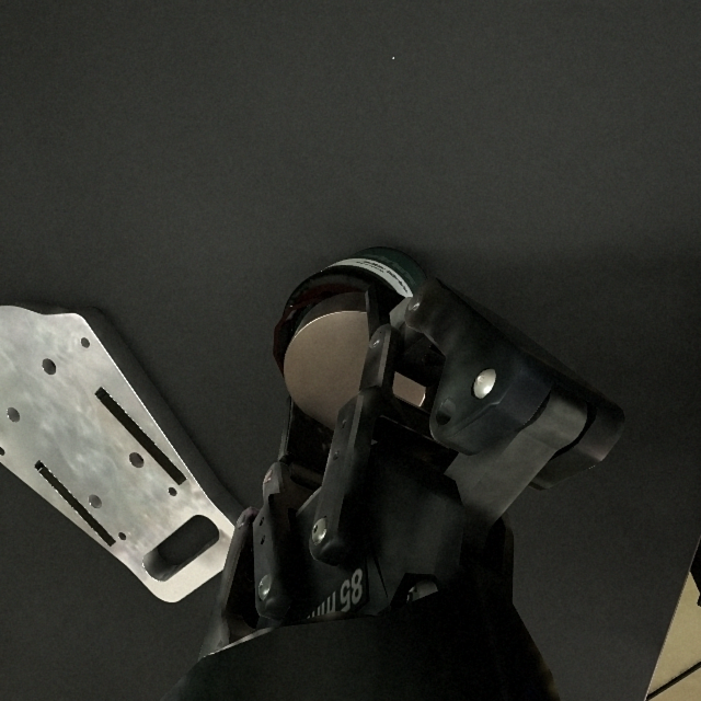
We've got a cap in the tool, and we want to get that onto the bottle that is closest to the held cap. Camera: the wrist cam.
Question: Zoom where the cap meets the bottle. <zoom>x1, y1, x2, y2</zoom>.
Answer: <zoom>210, 170, 610, 570</zoom>
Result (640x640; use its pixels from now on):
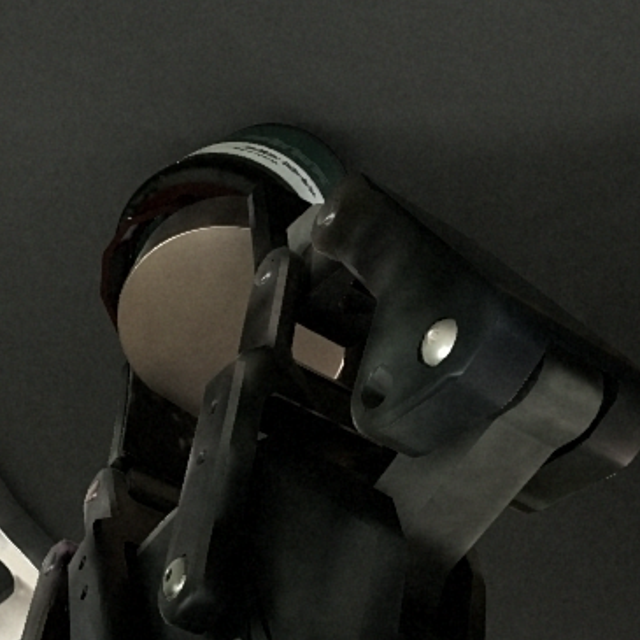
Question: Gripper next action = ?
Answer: Tilt the cap's back end 8.8° left and 8.7° up in the image, pivoting on its leading end. Move the cap 20.8 mm left and 5.0 mm down in the image. Then guide it straight on.
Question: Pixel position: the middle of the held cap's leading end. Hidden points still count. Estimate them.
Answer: (240, 296)
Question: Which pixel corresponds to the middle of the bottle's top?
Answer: (179, 291)
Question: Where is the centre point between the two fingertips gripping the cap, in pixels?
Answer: (225, 288)
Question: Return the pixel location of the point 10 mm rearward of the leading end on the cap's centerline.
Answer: (235, 315)
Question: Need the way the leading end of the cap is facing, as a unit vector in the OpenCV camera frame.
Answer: [0.14, -0.46, 0.88]
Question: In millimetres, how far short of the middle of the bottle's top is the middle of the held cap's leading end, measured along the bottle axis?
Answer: 12.3 mm
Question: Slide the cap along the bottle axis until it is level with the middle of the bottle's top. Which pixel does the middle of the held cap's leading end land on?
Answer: (253, 281)
